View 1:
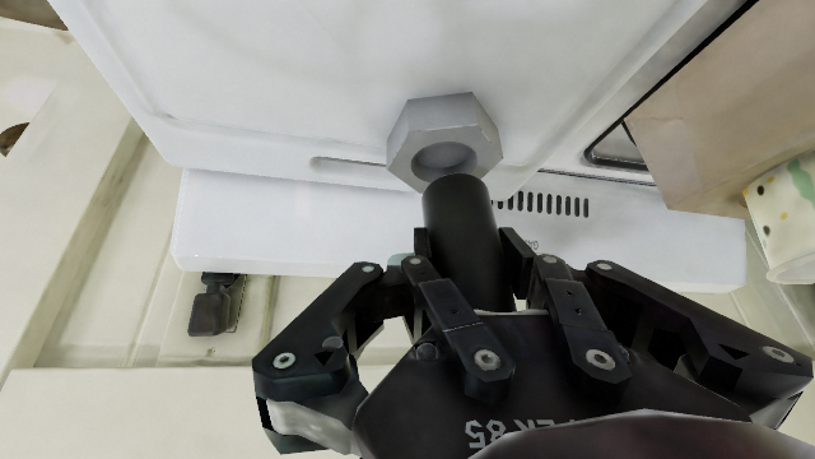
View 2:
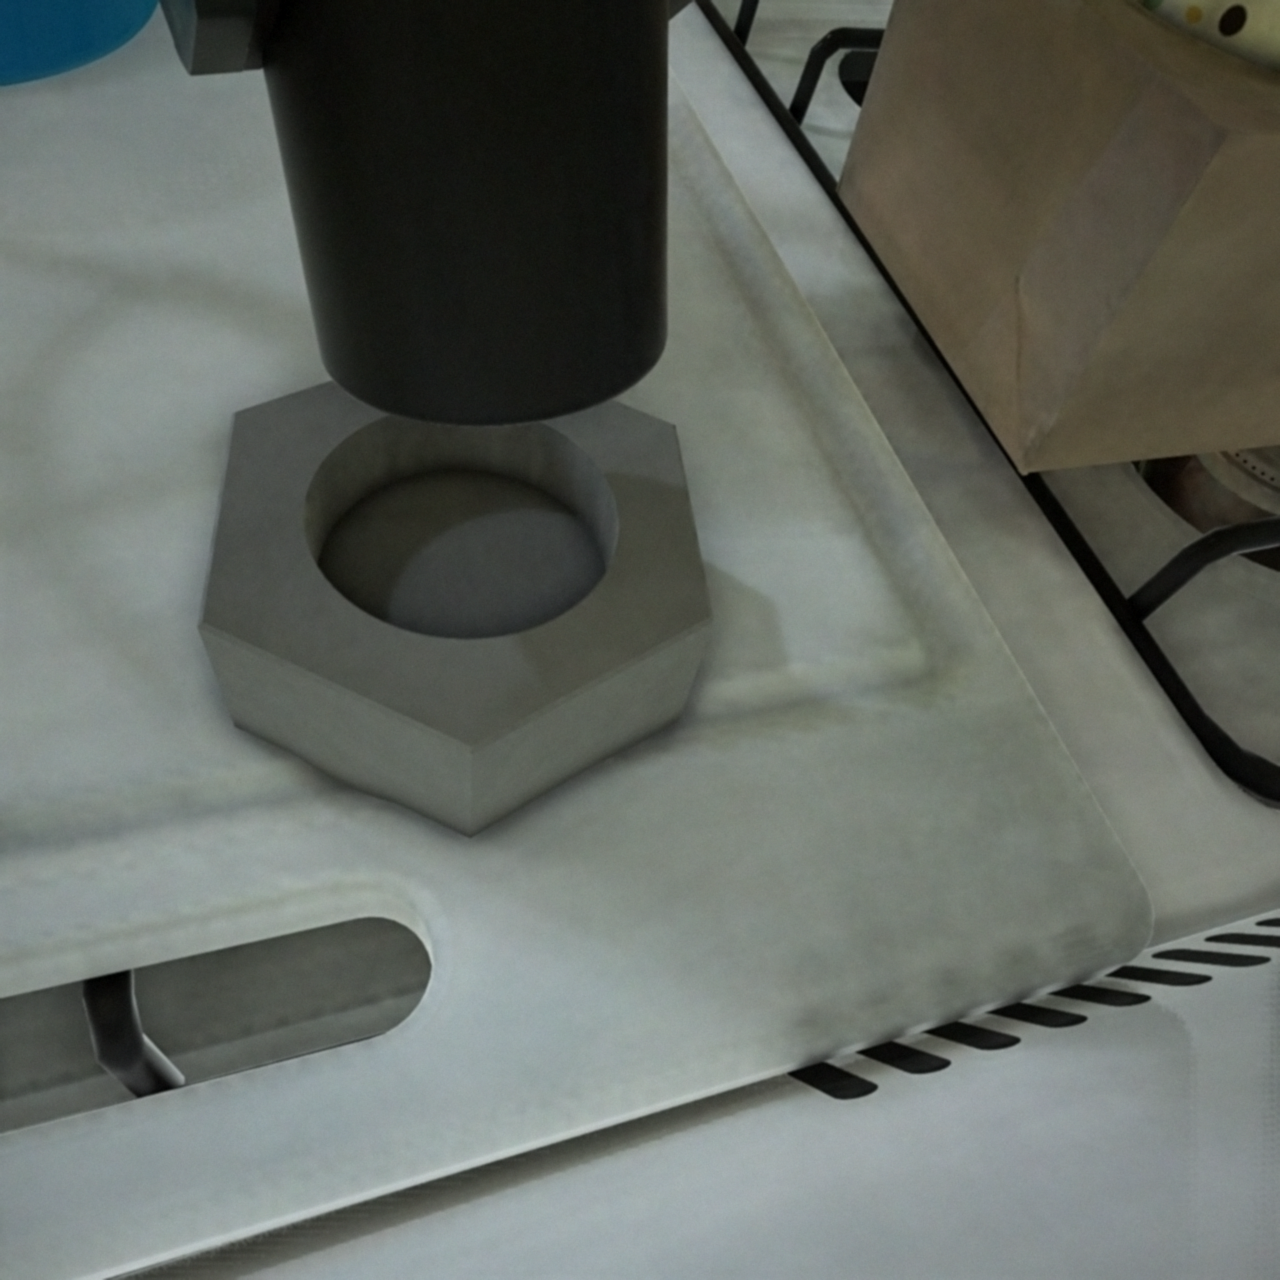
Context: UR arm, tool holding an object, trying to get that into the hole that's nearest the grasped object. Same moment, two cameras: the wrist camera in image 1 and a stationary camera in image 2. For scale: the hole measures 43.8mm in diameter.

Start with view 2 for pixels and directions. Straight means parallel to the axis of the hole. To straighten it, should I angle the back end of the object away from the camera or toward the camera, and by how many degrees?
Toward the camera, 14.1 degrees
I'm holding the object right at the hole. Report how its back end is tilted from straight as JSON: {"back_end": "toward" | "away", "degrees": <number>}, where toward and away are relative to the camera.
{"back_end": "away", "degrees": 14.1}
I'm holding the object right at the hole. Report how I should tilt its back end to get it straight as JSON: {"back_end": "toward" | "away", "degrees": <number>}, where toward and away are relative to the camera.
{"back_end": "toward", "degrees": 14.1}
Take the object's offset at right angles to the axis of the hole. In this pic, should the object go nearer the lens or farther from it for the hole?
Nearer
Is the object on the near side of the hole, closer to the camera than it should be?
No
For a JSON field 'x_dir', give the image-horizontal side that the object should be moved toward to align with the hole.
left
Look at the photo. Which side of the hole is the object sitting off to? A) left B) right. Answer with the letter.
B
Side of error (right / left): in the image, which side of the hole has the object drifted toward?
Right
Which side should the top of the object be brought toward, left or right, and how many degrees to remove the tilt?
Right, 7.1°
